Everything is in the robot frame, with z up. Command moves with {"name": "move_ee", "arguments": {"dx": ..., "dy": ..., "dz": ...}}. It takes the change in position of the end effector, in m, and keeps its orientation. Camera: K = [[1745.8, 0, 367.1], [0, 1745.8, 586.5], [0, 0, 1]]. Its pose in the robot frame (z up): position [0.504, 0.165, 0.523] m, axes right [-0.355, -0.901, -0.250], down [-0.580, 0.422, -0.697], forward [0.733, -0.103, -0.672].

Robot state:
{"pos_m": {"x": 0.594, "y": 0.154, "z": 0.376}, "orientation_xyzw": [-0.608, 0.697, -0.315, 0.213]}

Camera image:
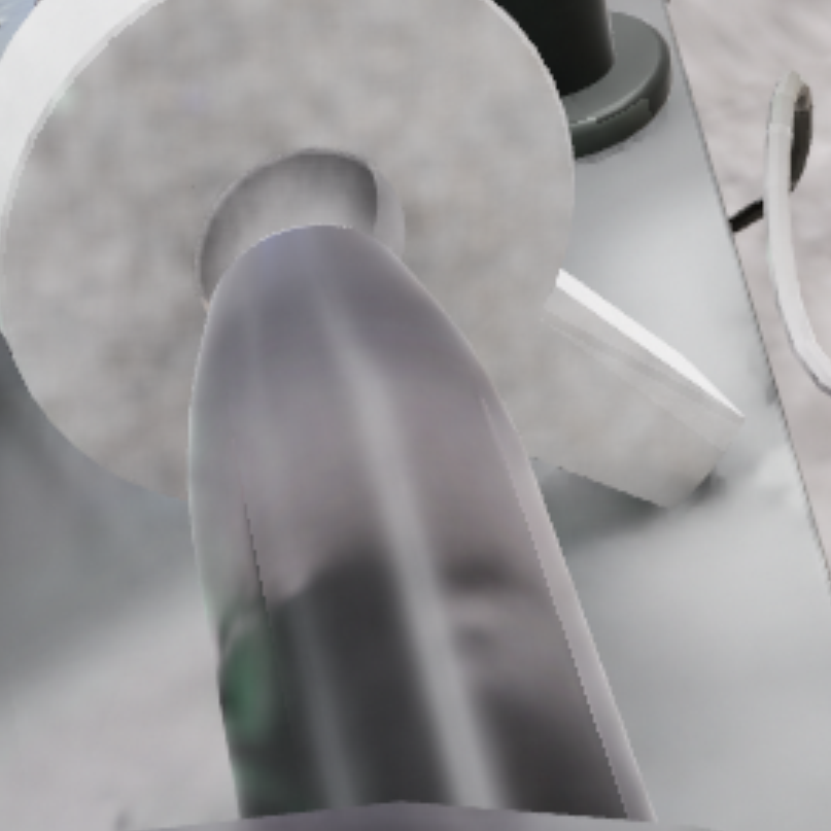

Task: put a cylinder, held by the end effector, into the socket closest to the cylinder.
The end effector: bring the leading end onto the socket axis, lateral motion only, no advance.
{"name": "move_ee", "arguments": {"dx": 0.000, "dy": -0.005, "dz": -0.009}}
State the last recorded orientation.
[-0.608, 0.697, -0.315, 0.213]
